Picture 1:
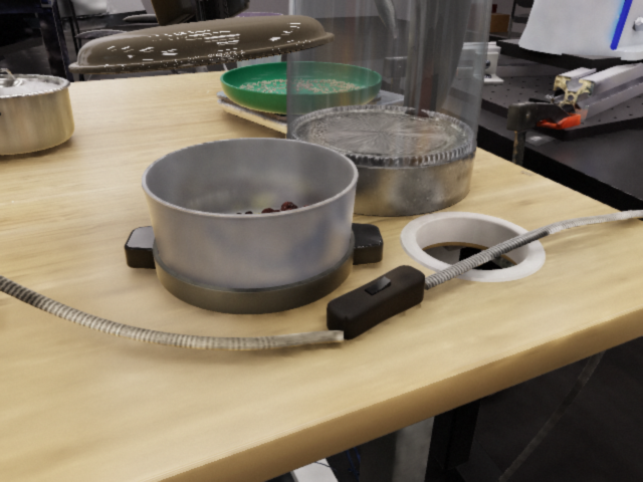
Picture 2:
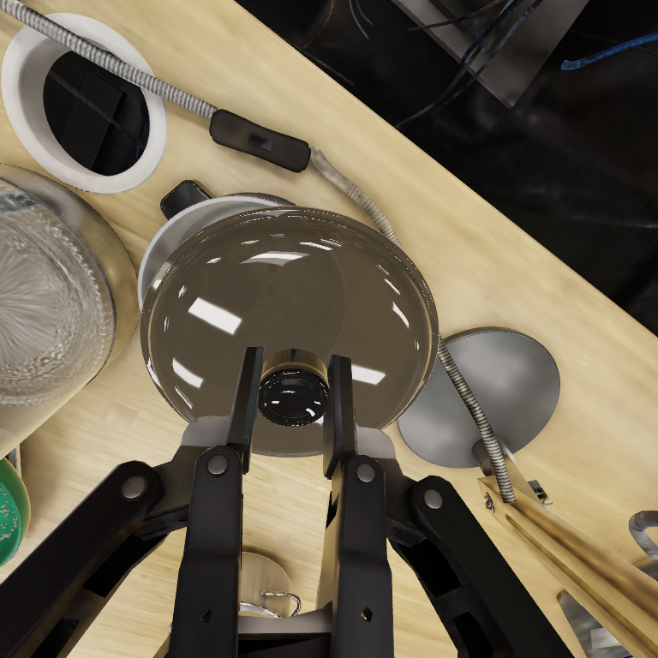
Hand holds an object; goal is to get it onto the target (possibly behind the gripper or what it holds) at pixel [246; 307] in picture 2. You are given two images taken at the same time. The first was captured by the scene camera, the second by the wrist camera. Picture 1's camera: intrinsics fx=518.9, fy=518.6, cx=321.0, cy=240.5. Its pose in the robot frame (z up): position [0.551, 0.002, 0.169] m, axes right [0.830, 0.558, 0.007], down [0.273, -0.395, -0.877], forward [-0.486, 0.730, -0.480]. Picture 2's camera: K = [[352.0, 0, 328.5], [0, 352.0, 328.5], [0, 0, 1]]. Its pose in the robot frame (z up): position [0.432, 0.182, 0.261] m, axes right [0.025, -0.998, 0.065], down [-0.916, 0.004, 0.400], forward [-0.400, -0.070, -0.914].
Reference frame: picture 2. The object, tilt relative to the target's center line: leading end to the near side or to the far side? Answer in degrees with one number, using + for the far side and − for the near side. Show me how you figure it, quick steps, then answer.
Leading end at x=294, y=354
20 mm back along its center line: x=293, y=385
If it were straight, that would be at x=293, y=379
The difference has a component of 5.6 px to the far side
At about 2.33 px/mm, that's 5.6 / 2.33 = 2.4 mm
Its tail end leans asin(2.4 / 20) = 7° that way, so its leading end points to the near side
Answer: -7
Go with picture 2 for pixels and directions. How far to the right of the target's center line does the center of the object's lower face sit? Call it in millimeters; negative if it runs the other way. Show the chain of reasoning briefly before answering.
Leading end at x=294, y=354, target at x=246, y=307
Gap along the axis ≈ 68.0 mm
Pushed straight on, it lands at x=297, y=301
Its miss has a component of 48.3 px right
Scale that way ≈ 1.7 px/mm
Offset = 48.3 / 1.7 = 28.4 mm
Answer: 28.4
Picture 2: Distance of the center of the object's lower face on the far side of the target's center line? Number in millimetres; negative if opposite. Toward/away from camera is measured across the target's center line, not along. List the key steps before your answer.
Picture 2: leading end at x=294, y=354, target at x=246, y=307
Picture 1: leading end at x=207, y=54, target at x=251, y=169
Let g be the gap along the axis, d the offset away from picture 2's camera, and s the offset to the right in picture 2
s ≈ 28.4 mm
In picture 2 it looks 10.3 mm out along the axis: 0.37 g + 0.91 d - 0.16 s = 10.3
In picture 1 it looks 54.7 mm out along the axis: 0.94 g + 0.3 d - 0.19 s = 54.7
Solving: g = 67.5 mm, d = -11.1 mm
Answer: -11.1
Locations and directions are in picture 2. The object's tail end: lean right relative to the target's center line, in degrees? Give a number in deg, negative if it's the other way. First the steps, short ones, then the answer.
Leading end at x=294, y=354
20 mm back along its center line: x=293, y=385
If it were straight, that would be at x=293, y=379
The difference has a component of 2.0 px right
At about 2.68 px/mm, that's 2.0 / 2.68 = 0.7 mm
Its tail end leans asin(0.7 / 20) = 2° that way, so its leading end points left
Answer: 2
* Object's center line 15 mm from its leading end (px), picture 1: x=200, y=20
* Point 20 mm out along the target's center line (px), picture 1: x=249, y=136
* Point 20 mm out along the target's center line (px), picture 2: x=240, y=319
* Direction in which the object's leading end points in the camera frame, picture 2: [-0.07, -0.51, 0.86]
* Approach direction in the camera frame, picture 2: [-0.07, -0.40, 0.91]
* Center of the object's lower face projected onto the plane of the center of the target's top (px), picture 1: x=219, y=187
